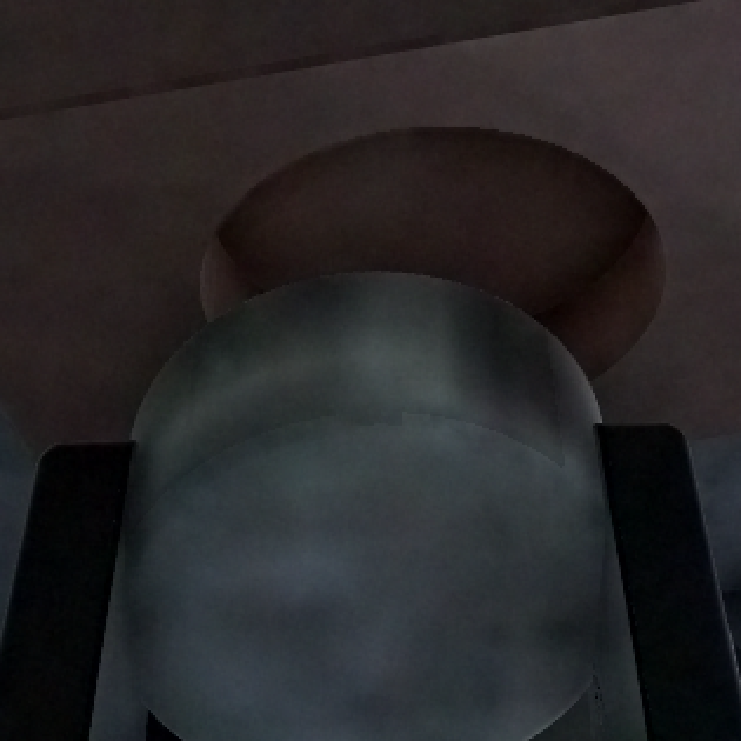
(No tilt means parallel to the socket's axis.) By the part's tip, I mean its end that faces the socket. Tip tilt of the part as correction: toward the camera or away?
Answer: As correction, the tip should be tilted 14° toward the camera.

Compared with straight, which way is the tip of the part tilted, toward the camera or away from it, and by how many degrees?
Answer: Away from the camera, 14°

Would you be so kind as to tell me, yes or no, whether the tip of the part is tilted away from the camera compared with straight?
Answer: Yes

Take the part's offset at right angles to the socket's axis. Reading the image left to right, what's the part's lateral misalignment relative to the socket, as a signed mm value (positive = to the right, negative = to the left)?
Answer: -5.5 mm

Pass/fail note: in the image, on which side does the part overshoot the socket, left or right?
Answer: Left

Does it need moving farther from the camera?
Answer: No.
